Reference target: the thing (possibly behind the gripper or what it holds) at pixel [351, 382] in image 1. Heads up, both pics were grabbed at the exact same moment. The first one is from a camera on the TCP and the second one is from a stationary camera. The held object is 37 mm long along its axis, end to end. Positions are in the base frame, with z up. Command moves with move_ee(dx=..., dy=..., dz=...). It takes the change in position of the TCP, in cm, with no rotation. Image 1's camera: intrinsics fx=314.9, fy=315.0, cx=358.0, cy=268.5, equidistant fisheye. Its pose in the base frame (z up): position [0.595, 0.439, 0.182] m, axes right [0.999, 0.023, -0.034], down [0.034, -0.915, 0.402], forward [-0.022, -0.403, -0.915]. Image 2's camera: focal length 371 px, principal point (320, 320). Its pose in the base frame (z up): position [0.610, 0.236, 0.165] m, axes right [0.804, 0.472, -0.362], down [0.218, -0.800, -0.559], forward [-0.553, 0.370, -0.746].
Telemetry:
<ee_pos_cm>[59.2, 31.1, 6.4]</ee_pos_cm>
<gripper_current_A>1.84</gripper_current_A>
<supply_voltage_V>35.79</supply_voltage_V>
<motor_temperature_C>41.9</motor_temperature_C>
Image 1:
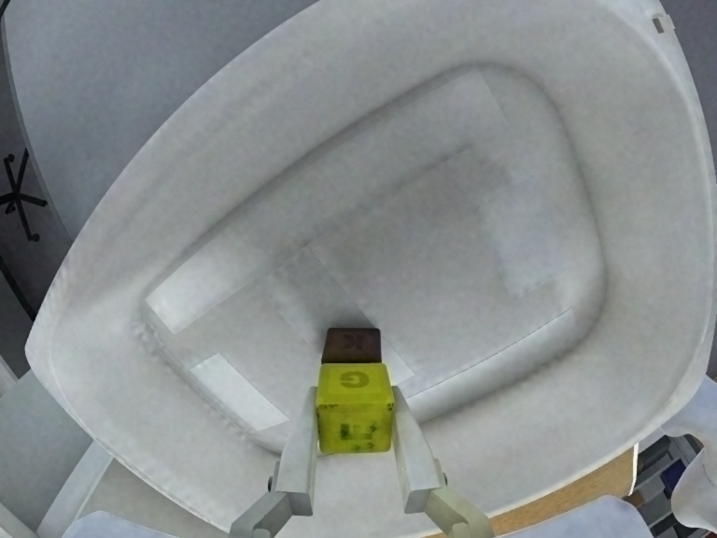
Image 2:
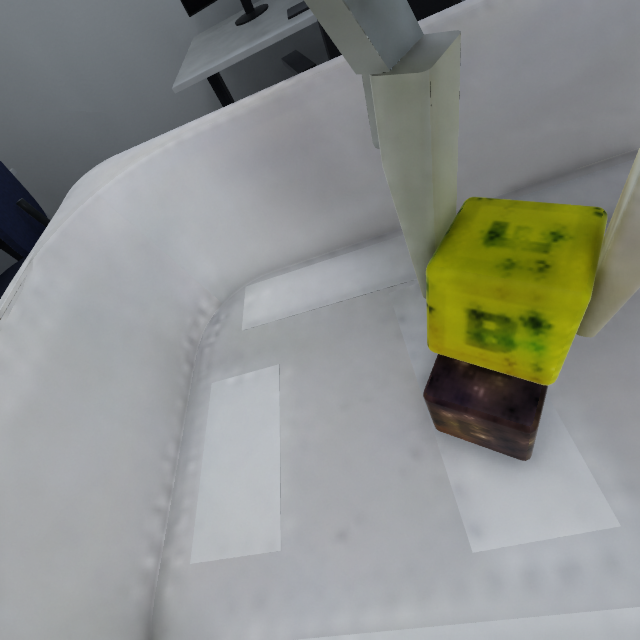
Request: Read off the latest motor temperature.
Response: 41.9 C
